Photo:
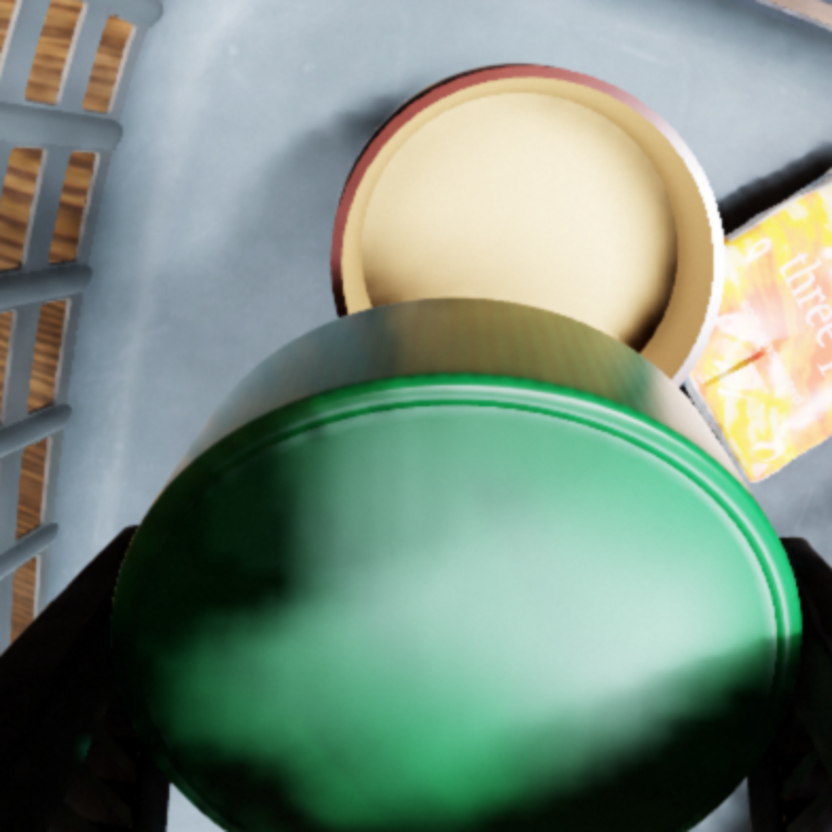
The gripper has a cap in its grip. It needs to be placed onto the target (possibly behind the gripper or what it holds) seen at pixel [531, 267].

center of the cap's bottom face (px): [456, 579]
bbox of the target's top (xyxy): [330, 66, 724, 459]
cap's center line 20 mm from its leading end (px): [456, 691]
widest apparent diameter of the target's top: 397 px
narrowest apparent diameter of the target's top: 386 px
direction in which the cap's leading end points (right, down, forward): [-0.02, -0.27, 0.96]
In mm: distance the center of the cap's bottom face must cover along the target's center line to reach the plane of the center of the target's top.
Can't tell exactly from nearly end-on: roughly 30 to 43 mm. A look from the side would help.
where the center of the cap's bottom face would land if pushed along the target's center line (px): [459, 479]
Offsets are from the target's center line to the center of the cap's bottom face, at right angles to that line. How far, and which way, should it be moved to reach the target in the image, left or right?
11 mm right
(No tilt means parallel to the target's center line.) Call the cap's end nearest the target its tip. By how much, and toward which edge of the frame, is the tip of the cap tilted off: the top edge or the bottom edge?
6° toward the top edge
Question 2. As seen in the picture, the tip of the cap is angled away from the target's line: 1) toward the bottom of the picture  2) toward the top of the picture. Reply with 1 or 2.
2
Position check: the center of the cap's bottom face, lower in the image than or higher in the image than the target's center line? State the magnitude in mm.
lower, 33 mm
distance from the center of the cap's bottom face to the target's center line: 34 mm
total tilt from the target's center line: 6°
